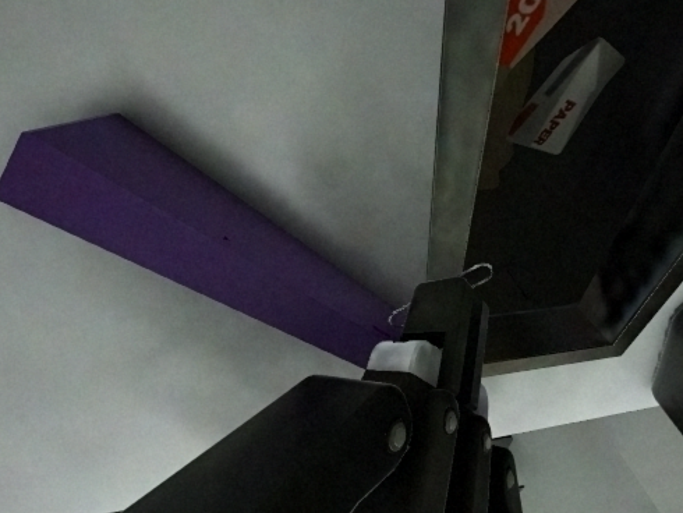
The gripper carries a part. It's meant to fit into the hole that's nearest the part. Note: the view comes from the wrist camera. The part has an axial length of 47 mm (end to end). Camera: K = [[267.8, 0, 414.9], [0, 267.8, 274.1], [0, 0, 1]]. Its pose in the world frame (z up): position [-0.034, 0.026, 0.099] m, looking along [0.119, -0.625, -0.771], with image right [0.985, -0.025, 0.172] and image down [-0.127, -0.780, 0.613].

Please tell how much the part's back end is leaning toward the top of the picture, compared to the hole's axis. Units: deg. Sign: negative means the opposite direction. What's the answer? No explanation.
-6.3
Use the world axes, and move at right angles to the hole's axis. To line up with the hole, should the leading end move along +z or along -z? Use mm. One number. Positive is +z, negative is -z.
-1
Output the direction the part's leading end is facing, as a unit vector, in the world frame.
[-0.84, -0.53, -0.06]
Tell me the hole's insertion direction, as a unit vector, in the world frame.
[-0.79, -0.61, 0.00]
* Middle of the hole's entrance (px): (382,332)
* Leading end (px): (390,324)
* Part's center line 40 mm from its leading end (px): (476,278)
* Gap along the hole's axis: 6 mm
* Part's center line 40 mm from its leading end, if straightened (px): (469,268)
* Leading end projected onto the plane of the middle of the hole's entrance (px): (379,332)
